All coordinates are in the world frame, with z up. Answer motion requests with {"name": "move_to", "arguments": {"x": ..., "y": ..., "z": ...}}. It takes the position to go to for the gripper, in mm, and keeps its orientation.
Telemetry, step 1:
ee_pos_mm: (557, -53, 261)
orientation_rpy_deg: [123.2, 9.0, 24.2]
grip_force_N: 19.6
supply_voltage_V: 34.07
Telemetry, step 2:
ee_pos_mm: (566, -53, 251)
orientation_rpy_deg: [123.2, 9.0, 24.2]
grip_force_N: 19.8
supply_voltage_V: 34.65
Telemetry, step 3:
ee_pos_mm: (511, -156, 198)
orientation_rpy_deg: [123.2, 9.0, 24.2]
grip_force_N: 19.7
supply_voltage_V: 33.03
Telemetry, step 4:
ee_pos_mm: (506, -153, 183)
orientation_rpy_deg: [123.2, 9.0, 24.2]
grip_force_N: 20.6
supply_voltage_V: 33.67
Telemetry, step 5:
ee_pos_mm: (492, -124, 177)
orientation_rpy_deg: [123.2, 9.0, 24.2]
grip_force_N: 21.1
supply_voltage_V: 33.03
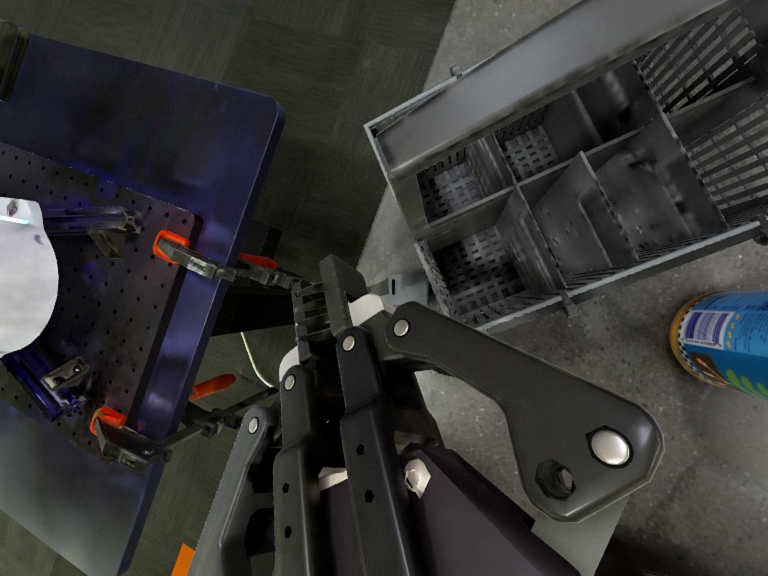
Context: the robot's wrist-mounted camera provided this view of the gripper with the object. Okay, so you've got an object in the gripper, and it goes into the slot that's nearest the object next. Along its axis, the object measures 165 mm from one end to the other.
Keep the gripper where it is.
{"name": "move_to", "arguments": {"x": 492, "y": -124, "z": 177}}
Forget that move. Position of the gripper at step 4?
(506, -153, 183)
